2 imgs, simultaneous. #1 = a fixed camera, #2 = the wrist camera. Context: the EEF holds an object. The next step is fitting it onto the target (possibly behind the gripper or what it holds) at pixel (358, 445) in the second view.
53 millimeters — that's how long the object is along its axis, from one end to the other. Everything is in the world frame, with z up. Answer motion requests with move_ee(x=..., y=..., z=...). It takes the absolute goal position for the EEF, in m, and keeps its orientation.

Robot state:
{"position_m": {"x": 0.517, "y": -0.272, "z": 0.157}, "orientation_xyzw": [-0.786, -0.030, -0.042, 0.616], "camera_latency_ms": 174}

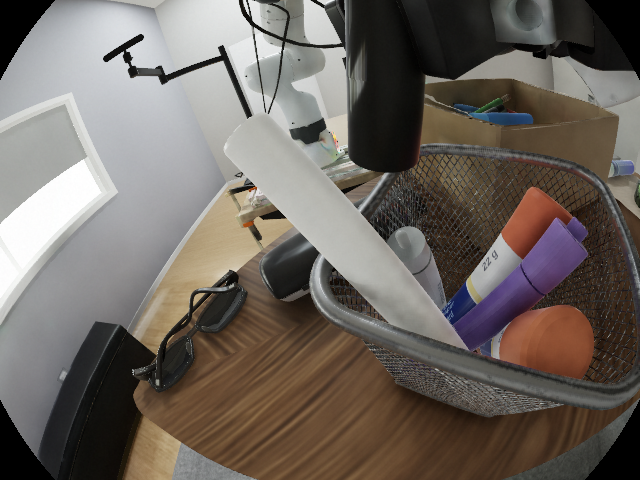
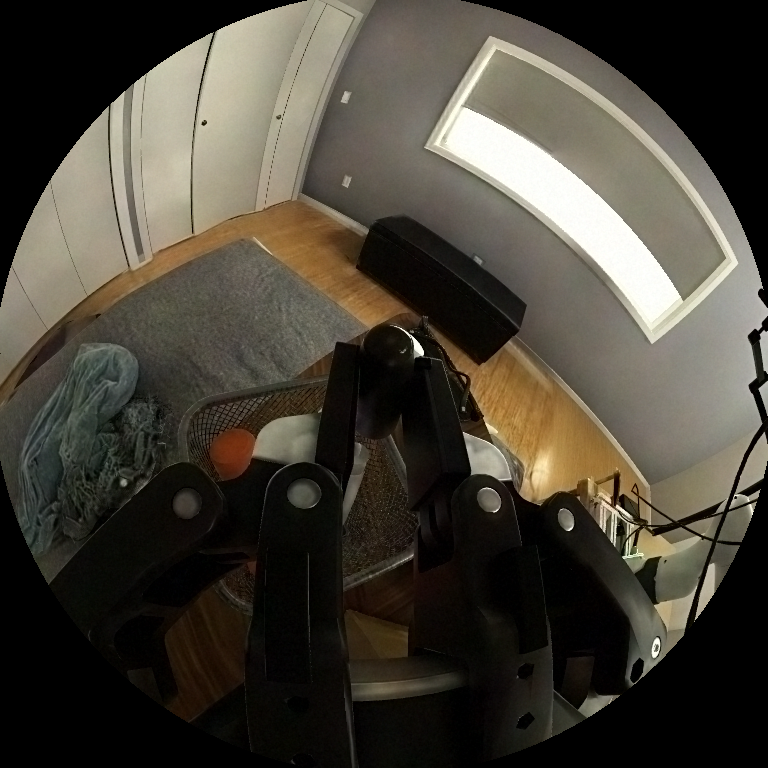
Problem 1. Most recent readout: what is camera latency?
174 ms
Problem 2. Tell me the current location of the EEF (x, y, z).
{"x": 0.517, "y": -0.272, "z": 0.157}
